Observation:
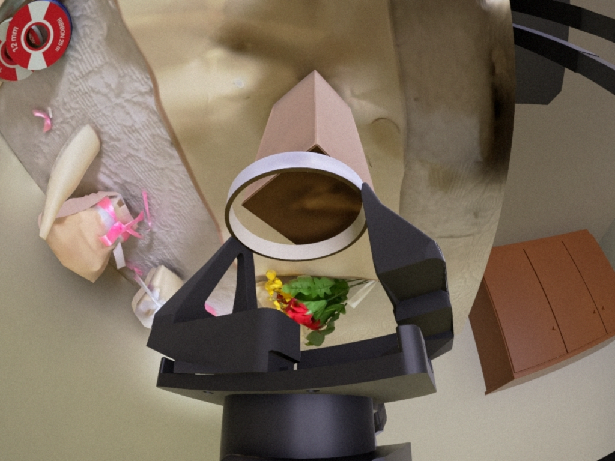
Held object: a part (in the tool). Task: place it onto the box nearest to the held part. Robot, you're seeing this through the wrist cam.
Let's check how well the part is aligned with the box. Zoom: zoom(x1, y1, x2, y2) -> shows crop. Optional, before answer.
zoom(120, 60, 390, 330)
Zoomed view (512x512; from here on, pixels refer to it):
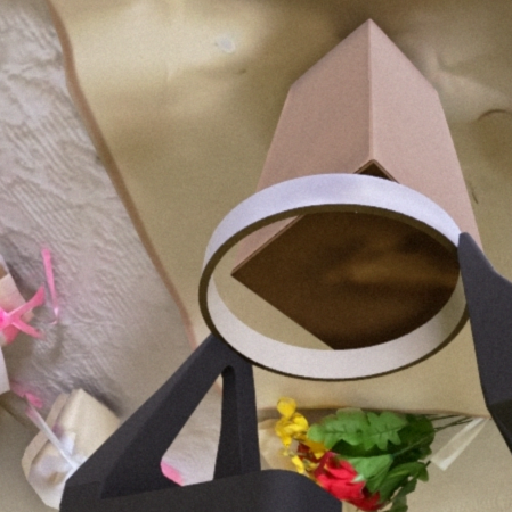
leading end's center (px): (336, 280)
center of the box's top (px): (362, 279)
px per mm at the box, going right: 3.1
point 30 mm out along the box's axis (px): (361, 349)
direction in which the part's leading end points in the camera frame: [-0.04, -0.80, 0.60]
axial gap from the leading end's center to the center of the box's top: 9.1 mm
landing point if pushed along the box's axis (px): (337, 261)

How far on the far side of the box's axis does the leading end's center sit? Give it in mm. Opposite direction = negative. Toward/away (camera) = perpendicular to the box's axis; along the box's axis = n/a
-7.4

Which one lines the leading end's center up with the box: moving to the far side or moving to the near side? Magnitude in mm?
far side, 7.4 mm

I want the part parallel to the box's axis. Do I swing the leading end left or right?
right

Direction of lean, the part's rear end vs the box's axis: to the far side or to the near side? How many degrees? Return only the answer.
far side, 6°

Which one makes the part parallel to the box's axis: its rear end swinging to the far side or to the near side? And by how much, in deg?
near side, 6°
